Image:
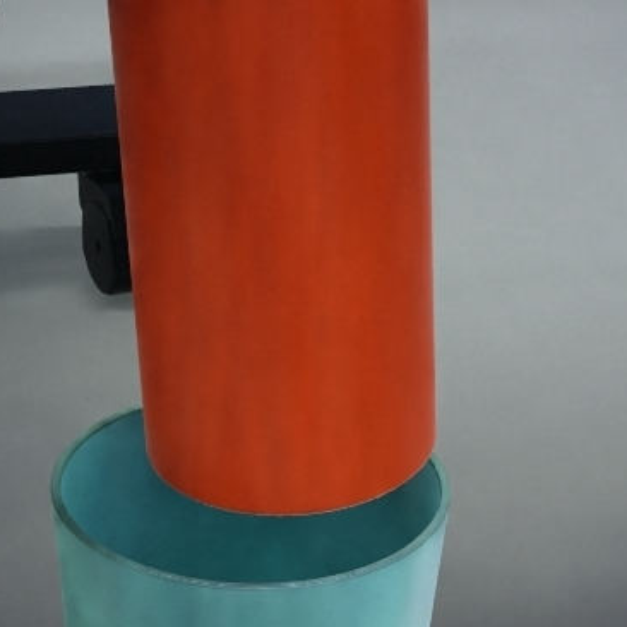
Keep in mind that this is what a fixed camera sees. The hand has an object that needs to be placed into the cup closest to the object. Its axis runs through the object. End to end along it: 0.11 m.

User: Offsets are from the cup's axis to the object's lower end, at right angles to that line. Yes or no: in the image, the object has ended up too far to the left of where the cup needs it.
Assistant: No

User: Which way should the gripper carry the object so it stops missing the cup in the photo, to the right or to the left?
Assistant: It should carry it to the left.

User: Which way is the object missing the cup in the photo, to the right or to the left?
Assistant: It's missing it to the right.

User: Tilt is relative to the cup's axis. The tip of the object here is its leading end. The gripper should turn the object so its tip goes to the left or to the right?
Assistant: So the tip goes to the left.

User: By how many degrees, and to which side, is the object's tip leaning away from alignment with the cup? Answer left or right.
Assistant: 4 degrees, right
